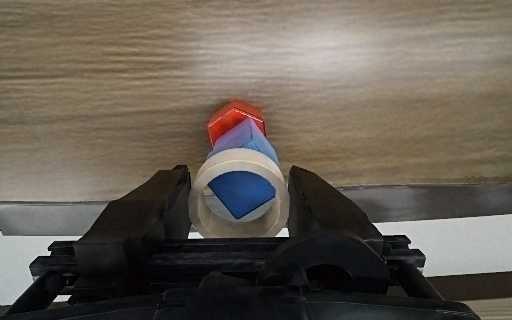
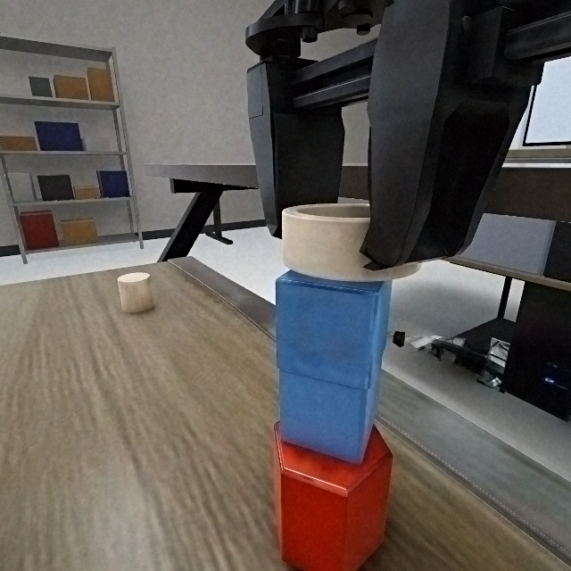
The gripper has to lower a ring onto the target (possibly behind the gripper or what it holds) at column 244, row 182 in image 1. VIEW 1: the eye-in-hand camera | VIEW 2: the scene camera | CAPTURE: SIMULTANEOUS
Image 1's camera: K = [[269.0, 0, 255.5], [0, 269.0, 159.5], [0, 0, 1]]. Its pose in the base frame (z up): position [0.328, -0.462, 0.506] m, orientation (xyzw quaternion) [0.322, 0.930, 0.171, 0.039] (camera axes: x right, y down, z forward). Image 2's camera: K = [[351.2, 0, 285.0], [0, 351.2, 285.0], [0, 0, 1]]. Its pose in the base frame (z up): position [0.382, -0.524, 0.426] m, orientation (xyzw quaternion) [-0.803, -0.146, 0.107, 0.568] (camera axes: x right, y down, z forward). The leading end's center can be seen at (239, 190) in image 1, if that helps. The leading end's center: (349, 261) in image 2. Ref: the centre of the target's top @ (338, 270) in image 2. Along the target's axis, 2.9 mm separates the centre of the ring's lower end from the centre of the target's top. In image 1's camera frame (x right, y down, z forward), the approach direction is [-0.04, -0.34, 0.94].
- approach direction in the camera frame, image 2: [0.01, 0.94, 0.33]
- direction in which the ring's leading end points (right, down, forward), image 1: [-0.05, -0.35, 0.93]
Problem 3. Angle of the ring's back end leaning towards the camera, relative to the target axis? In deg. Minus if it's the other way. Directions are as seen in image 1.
-1
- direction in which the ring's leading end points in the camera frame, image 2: [0.00, 0.95, 0.32]
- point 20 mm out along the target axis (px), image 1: (243, 204)
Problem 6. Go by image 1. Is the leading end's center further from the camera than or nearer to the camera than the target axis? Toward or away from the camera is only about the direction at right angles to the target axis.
further
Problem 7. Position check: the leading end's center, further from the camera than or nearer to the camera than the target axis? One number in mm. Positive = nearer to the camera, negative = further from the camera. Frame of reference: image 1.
-2.6
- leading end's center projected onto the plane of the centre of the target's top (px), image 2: (349, 270)
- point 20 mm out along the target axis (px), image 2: (341, 203)
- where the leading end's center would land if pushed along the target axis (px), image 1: (239, 188)
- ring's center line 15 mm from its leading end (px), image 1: (239, 208)
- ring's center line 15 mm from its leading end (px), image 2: (352, 211)
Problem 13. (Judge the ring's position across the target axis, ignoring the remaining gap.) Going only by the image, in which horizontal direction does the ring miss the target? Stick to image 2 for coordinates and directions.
Rightward
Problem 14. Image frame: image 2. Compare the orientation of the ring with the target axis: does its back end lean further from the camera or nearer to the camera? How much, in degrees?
further, 1°
